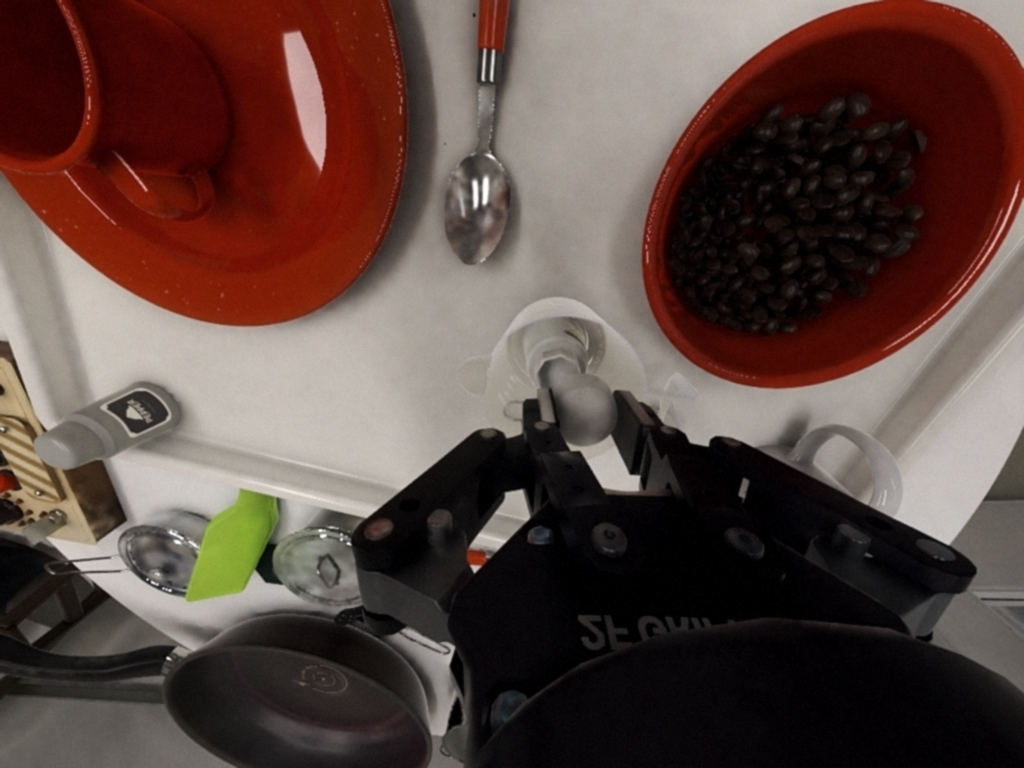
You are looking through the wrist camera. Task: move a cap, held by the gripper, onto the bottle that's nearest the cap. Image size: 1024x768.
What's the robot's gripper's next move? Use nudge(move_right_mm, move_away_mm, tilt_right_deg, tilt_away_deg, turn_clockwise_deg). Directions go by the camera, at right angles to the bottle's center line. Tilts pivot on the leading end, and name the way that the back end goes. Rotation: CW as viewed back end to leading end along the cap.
nudge(-8.4, -4.4, -4, 3, 0)
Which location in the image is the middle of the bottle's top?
(558, 377)
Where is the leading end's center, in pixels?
(579, 405)
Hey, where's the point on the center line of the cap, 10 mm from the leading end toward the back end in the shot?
(583, 414)
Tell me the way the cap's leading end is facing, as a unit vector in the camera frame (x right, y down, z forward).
[0.01, -0.35, 0.94]
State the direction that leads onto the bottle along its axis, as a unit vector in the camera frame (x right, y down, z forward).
[0.07, -0.41, 0.91]
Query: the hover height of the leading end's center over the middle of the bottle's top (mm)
27.5
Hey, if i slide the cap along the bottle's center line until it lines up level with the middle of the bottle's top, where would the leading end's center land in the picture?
(574, 382)
